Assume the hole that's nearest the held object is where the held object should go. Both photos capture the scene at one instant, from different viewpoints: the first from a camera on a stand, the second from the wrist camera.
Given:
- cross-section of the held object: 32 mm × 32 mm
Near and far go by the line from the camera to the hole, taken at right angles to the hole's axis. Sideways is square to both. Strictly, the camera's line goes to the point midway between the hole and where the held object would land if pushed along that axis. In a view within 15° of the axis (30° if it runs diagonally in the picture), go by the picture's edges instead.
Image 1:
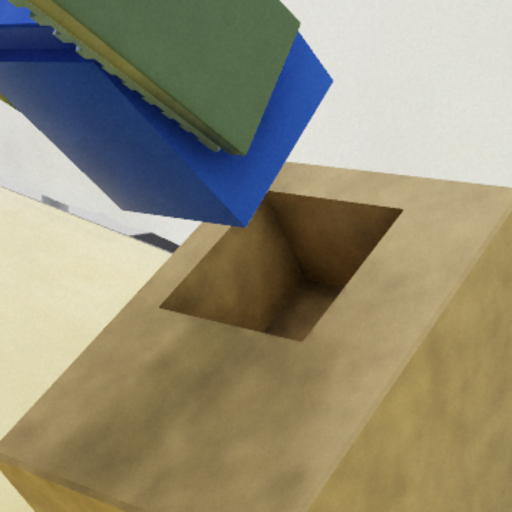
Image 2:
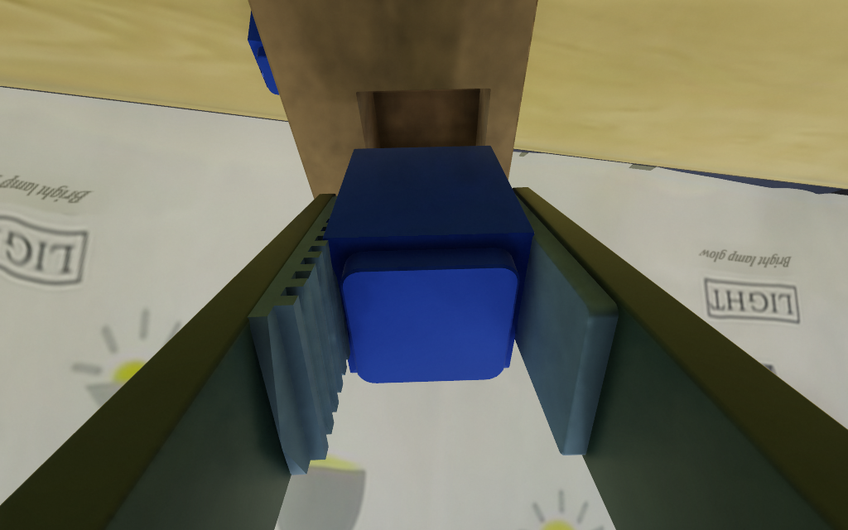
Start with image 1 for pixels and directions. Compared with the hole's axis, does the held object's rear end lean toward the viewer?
yes

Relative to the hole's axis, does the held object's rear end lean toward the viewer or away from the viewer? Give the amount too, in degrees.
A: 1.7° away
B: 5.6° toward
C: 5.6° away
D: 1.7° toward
B

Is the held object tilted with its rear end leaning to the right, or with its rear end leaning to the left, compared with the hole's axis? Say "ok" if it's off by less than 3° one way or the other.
left

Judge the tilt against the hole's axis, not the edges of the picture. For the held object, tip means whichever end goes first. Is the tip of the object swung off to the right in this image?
Yes.

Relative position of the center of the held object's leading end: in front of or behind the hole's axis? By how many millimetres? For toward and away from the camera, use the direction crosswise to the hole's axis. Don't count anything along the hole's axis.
0.2 mm behind

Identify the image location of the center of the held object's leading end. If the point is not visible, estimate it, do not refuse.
(226, 147)

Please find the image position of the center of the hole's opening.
(281, 258)

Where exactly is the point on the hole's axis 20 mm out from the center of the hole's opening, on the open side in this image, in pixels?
(241, 177)

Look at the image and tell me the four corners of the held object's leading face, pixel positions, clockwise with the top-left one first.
(209, 78), (335, 80), (246, 228), (121, 211)

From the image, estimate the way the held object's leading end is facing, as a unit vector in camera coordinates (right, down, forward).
[0.45, 0.57, 0.69]

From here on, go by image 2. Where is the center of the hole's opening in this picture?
(425, 149)

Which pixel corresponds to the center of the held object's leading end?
(423, 208)

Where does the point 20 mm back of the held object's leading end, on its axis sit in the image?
(426, 252)

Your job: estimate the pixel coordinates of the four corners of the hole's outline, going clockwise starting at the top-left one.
(355, 91), (490, 88), (480, 195), (374, 196)

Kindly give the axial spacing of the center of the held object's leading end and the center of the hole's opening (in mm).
26.7

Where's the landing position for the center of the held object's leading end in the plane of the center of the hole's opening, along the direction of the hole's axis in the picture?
(425, 149)

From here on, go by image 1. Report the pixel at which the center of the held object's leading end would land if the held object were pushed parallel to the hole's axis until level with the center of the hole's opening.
(280, 258)

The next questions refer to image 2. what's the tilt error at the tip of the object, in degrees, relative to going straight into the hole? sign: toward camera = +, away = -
-13.4°

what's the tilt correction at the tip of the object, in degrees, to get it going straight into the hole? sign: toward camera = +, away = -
+13.4°
